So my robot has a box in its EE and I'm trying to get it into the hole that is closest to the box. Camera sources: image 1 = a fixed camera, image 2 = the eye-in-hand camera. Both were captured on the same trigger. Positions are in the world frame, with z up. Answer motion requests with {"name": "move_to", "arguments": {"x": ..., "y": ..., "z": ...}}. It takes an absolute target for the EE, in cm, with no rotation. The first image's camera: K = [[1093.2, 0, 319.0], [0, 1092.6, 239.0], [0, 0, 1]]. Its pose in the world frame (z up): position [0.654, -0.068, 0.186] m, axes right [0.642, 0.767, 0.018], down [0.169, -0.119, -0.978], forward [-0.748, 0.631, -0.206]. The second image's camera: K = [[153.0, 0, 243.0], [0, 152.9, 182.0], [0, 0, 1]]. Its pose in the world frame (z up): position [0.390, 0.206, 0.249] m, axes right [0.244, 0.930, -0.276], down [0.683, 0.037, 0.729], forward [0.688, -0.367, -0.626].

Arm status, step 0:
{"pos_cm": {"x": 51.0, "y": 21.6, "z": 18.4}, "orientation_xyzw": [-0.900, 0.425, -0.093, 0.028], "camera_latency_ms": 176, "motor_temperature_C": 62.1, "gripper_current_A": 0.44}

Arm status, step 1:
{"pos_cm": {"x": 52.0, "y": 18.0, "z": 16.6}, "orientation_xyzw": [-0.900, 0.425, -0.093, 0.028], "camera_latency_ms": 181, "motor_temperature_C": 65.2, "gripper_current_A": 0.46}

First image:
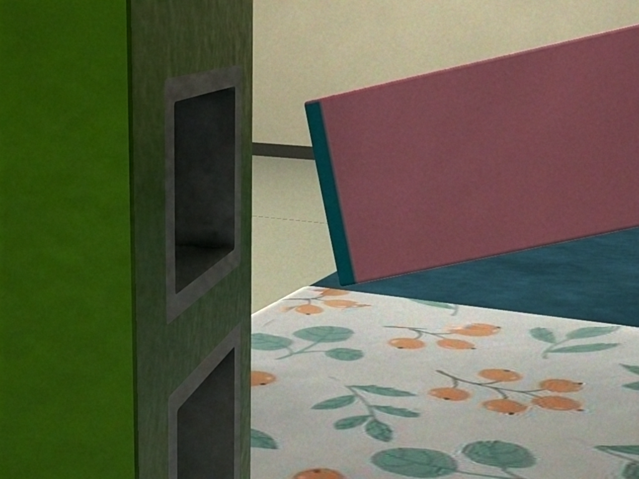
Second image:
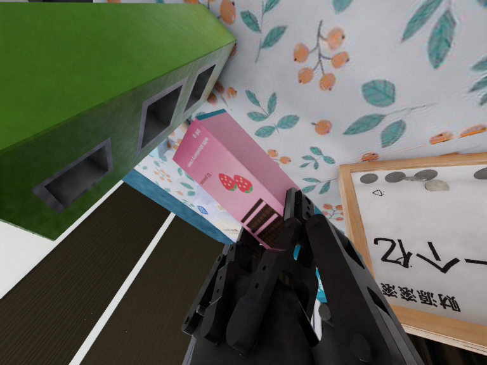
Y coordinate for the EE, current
18.0
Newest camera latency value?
181 ms
